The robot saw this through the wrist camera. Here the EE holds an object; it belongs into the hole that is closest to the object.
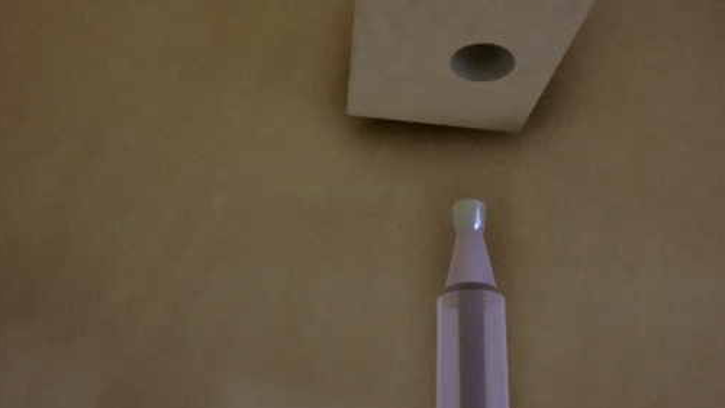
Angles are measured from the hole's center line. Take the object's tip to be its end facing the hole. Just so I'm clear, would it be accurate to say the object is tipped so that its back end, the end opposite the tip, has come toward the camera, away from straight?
Yes
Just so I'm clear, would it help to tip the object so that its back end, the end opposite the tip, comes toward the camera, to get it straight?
No
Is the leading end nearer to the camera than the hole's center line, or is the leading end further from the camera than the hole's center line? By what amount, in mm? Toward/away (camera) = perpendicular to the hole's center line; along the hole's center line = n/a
2.8 mm nearer
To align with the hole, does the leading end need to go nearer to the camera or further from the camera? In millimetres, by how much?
2.8 mm further
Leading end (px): [469, 206]
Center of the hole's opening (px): [482, 63]
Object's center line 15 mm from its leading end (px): [470, 293]
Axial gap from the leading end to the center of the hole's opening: 30.3 mm
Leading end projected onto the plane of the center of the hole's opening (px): [467, 54]
